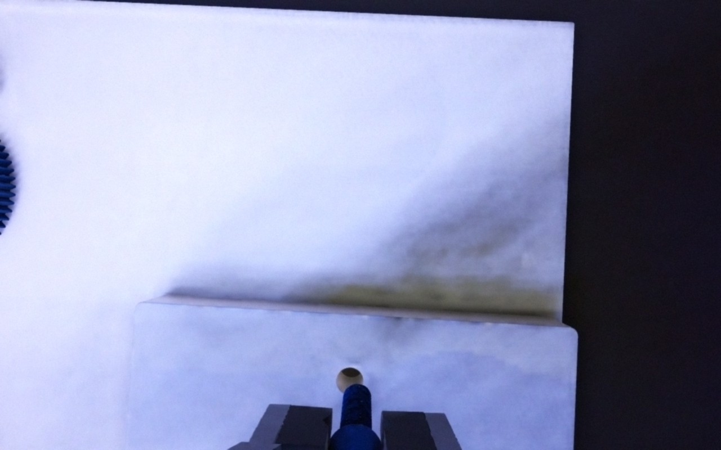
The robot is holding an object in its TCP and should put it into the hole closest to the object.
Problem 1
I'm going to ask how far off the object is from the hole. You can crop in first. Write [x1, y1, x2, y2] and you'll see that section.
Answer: [280, 310, 420, 450]
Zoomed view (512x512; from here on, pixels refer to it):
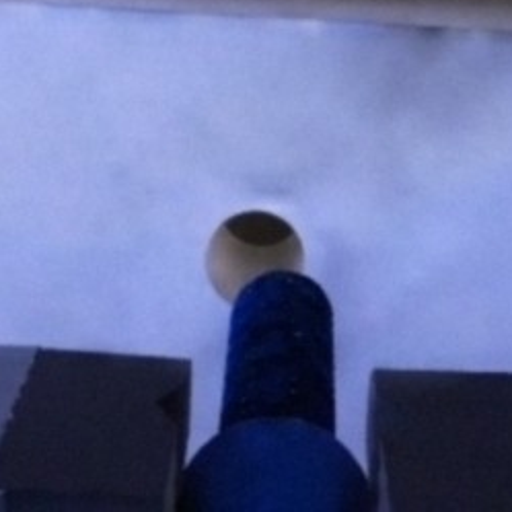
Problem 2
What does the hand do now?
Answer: Swing the object's tail end 7 degrees to the near side, pivoting on its leading end. Shift the object 2.6 mm left and 2.6 mm to the far side. Then push it straight in.
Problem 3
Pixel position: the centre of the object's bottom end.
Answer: [281, 314]
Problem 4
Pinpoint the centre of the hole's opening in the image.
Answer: [255, 260]
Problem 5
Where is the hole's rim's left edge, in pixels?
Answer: [206, 256]
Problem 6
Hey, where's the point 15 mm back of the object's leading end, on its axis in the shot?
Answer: [276, 449]
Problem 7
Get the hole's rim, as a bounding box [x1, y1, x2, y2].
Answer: [206, 211, 303, 309]
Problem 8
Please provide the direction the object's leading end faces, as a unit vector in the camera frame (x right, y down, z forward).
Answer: [0.01, -0.11, 0.99]
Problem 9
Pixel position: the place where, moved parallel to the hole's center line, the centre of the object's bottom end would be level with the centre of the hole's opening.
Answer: [286, 234]
